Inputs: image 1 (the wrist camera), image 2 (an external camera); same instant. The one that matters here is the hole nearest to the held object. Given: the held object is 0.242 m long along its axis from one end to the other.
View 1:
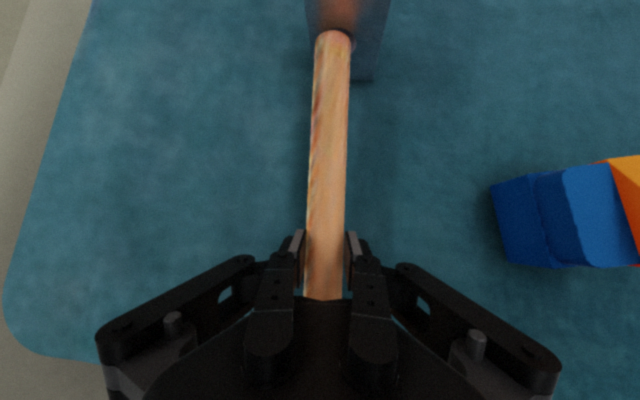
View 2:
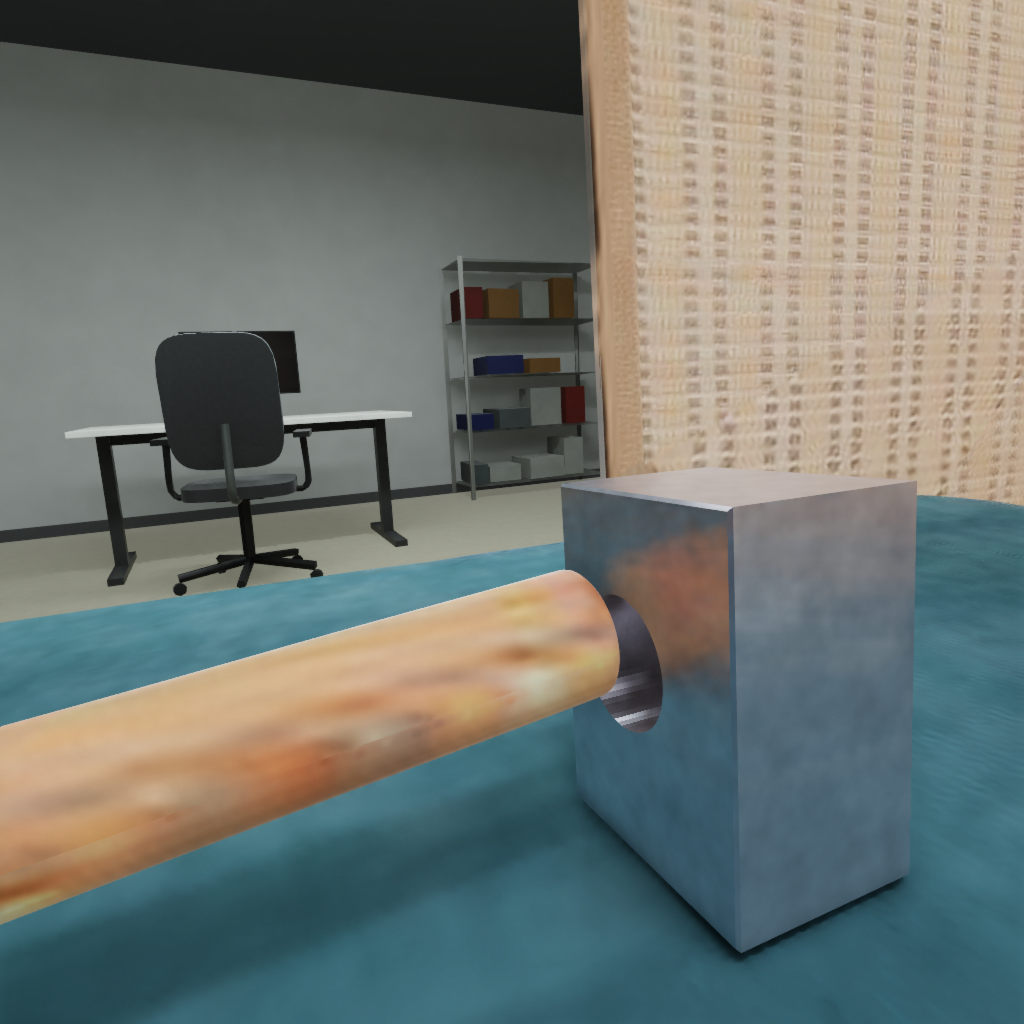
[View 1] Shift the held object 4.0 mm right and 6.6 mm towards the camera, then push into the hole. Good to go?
Not yet. That move goes the wrong way. Swing the held object's back end 3.8° left and 4.0° towards the camera, pivoting on its leading end. Shift the held object 4.0 mm right and 6.6 mm away from the camera. Then slide it straight in.
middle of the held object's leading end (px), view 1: (332, 43)
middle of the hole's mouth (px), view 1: (338, 43)
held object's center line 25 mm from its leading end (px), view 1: (331, 75)
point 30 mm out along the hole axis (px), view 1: (334, 79)
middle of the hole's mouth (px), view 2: (620, 663)
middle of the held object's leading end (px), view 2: (583, 631)
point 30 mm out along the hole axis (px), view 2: (481, 696)
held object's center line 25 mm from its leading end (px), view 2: (470, 668)
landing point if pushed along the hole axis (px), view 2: (610, 625)
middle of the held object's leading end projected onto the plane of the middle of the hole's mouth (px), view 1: (333, 36)
